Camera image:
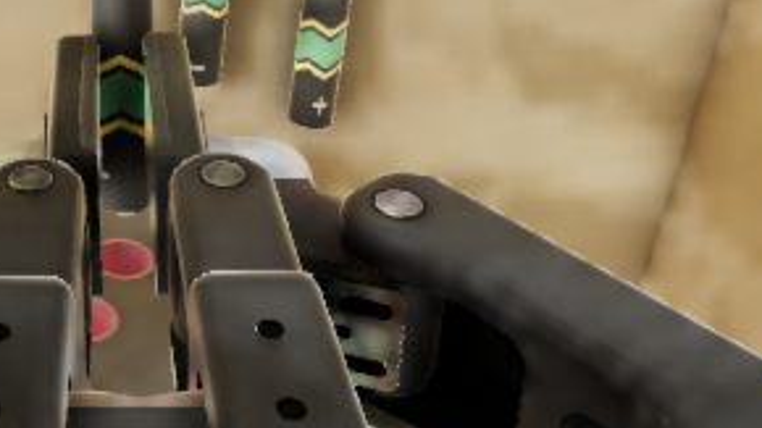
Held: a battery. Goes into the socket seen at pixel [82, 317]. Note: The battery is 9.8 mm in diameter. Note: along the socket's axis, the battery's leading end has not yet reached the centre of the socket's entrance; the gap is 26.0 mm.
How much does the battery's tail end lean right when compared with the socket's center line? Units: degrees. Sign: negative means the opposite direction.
-5.5
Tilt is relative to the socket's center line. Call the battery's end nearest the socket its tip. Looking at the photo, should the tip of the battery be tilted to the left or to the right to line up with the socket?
To the left.
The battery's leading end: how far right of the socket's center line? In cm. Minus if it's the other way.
0.6
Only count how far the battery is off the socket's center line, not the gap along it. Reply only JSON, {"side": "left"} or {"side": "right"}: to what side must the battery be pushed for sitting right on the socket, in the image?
{"side": "left"}
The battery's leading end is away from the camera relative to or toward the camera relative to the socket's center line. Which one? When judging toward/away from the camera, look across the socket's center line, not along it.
Toward
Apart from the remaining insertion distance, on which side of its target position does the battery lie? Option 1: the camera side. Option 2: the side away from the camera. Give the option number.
1
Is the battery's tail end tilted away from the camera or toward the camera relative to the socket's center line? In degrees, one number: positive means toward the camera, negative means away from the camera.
-9.6
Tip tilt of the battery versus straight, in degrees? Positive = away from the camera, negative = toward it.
-9.6°
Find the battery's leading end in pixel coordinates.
[125, 211]
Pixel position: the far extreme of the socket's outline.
[84, 298]
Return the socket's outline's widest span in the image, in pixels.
61 px
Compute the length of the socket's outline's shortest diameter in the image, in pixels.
39 px
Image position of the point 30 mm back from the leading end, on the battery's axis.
[121, 28]
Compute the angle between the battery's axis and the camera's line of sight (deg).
66.4 degrees
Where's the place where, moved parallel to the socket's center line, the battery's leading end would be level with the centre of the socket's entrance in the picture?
[114, 342]
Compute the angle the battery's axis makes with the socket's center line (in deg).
11.0 degrees
